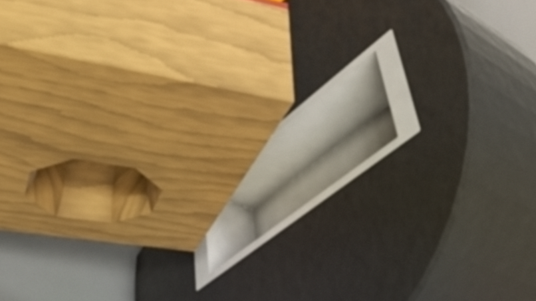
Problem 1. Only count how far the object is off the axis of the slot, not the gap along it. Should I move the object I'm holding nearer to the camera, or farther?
I should move it farther.
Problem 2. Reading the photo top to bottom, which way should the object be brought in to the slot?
Toward the bottom
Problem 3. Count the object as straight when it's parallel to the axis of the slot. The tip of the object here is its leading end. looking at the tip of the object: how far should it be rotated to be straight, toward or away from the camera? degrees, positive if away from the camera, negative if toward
+15°
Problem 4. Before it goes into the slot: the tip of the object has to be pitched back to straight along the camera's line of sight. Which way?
Away from the lens
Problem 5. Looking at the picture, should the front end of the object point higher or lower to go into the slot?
lower
